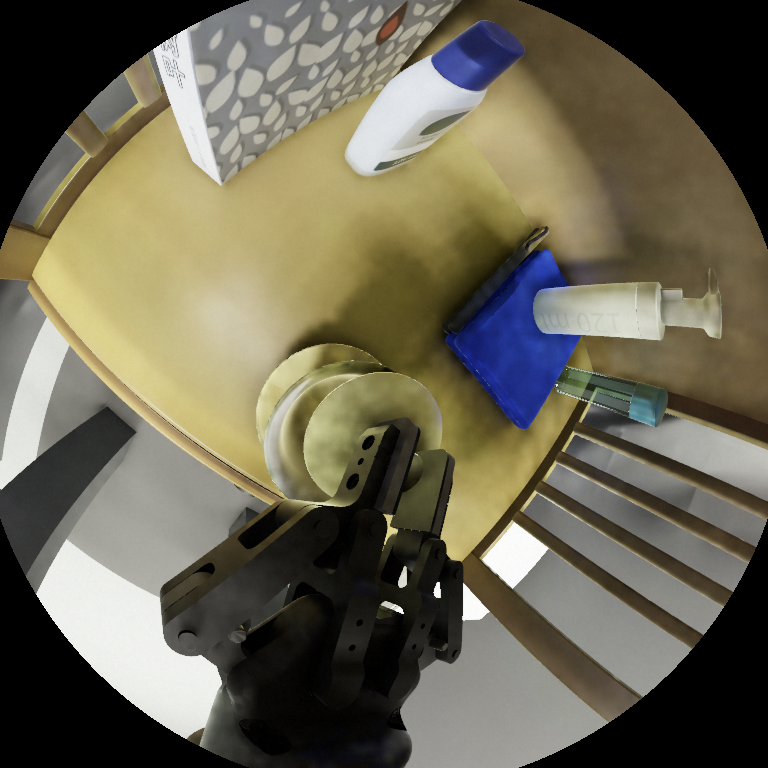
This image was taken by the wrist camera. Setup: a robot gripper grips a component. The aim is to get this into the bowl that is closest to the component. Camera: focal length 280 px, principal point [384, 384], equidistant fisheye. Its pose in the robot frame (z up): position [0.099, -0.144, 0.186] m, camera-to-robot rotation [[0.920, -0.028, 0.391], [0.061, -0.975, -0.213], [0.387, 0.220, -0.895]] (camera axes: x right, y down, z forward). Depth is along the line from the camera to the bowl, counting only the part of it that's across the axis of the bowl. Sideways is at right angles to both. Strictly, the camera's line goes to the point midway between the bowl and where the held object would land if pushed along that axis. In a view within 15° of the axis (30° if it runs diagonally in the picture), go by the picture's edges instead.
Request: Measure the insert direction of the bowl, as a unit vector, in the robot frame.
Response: [0.00, 0.00, -1.00]
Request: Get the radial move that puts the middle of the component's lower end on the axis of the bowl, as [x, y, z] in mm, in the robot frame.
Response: [-12.1, -3.0, 0.0]
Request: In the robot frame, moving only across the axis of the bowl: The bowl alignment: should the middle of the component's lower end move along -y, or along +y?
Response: -y
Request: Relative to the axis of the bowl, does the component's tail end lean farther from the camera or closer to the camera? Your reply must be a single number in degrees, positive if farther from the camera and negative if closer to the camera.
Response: 0
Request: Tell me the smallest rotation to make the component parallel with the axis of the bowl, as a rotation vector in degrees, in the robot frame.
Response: [-2, 2, 0]
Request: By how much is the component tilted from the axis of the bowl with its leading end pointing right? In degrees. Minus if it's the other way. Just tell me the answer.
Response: +2
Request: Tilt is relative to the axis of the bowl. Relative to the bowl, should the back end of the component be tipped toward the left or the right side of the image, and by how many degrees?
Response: Toward the right side, 2 degrees
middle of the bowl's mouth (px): [350, 446]
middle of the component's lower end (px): [377, 444]
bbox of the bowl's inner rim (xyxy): [268, 367, 421, 510]
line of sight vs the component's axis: 34°
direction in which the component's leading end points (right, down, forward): [-0.36, -0.25, 0.90]
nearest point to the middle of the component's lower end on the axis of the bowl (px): [354, 452]
